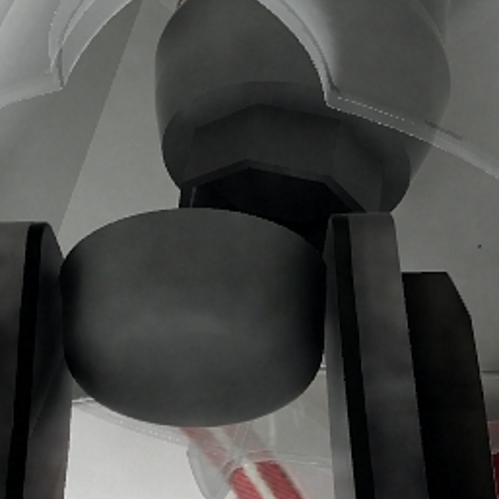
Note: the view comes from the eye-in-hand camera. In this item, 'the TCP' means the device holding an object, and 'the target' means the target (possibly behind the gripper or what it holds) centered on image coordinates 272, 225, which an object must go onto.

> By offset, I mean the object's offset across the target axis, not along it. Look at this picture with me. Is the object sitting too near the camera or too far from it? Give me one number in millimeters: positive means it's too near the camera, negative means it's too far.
+1.0 mm
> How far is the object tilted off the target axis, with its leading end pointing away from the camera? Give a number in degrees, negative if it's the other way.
3
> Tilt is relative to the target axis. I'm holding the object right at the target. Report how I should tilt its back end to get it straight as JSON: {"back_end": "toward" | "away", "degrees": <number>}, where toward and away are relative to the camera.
{"back_end": "away", "degrees": 3}
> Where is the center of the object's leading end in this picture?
(193, 288)
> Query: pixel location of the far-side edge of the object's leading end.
(184, 353)
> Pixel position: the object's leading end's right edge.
(327, 295)
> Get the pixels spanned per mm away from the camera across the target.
4.7
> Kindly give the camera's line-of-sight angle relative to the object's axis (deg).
58
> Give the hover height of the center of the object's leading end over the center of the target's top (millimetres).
11.5
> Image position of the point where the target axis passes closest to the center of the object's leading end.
(257, 306)
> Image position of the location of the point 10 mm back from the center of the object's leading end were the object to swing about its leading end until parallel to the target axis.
(175, 365)
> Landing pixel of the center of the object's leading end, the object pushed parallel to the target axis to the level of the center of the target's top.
(211, 208)
